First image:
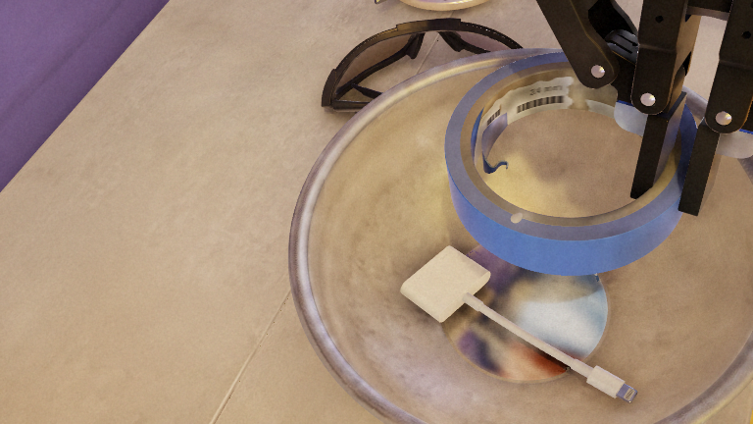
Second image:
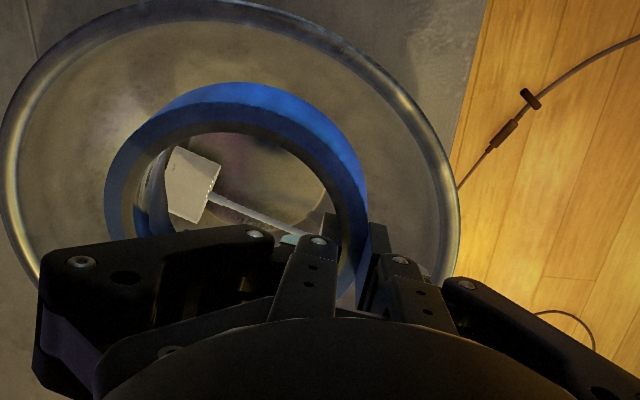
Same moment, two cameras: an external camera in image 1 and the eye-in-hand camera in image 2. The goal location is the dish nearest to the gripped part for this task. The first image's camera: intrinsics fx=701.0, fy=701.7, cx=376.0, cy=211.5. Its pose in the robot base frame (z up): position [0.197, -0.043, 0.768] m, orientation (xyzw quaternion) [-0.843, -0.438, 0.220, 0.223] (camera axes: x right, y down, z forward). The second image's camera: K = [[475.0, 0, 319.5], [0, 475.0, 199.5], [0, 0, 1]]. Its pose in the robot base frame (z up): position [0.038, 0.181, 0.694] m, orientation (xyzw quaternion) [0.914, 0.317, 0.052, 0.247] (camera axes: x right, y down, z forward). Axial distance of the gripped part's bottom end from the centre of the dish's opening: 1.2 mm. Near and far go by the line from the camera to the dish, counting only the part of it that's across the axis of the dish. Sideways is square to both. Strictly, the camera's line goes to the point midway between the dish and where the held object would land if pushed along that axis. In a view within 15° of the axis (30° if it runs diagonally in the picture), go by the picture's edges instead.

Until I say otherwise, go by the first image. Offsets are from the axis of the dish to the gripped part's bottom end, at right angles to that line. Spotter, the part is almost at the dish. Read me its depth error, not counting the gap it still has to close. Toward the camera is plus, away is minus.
-21.0 mm

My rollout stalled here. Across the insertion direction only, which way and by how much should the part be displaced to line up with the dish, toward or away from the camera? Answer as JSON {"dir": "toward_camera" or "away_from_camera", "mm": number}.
{"dir": "toward_camera", "mm": 21.0}
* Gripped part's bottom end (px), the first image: [564, 175]
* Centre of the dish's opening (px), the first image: [522, 217]
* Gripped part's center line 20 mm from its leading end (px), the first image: [566, 144]
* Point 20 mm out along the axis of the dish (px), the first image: [521, 188]
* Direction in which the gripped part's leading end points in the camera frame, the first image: [0.17, 0.57, 0.80]
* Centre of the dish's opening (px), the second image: [225, 245]
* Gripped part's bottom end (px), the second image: [248, 199]
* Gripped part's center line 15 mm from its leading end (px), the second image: [240, 218]
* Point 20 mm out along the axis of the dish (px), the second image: [214, 274]
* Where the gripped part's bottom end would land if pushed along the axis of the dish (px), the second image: [249, 198]
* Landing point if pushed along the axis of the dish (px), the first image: [564, 177]

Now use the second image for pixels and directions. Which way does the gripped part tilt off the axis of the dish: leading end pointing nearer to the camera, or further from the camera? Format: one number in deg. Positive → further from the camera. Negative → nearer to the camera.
0.2
